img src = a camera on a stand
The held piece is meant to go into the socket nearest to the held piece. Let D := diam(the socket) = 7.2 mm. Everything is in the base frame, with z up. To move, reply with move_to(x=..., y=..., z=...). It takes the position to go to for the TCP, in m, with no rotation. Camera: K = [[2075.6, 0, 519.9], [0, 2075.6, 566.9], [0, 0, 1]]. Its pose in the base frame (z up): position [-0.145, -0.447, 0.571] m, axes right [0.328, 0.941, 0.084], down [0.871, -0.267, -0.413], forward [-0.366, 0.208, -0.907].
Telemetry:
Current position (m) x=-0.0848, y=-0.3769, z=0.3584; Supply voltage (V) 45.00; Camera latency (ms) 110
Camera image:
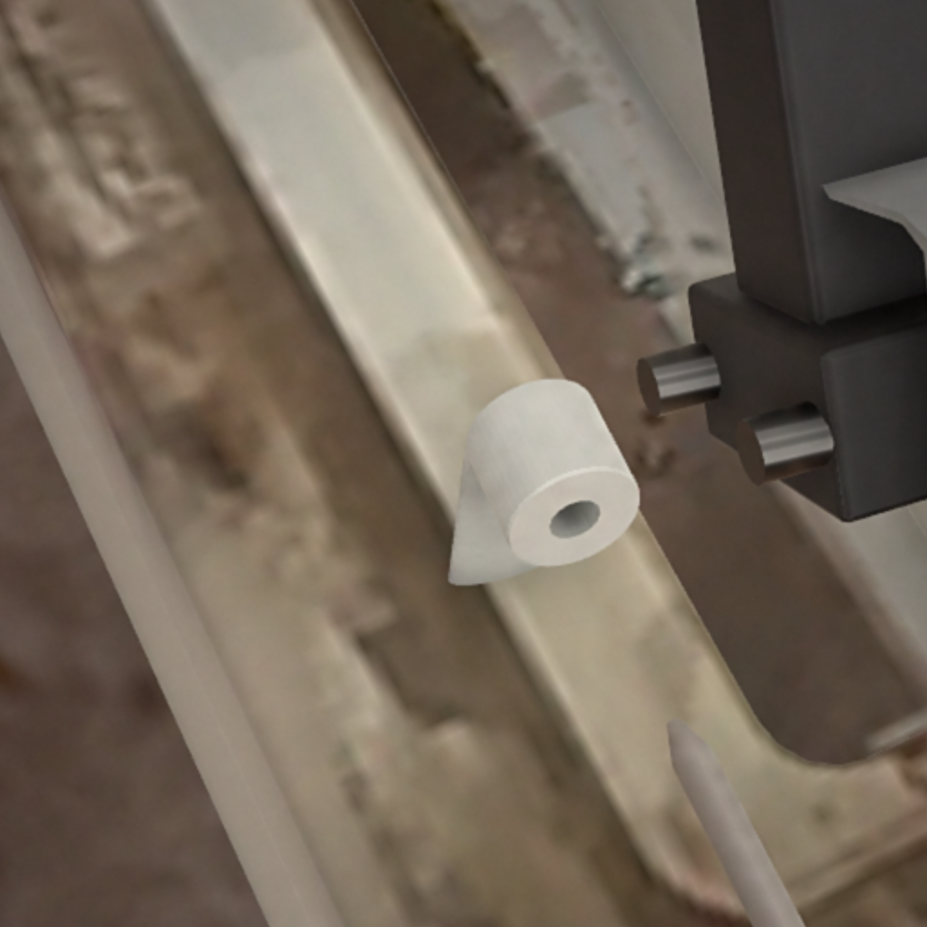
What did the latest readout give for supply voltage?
45.00 V

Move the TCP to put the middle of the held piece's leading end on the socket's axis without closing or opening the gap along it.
move_to(x=-0.0856, y=-0.3778, z=0.3617)
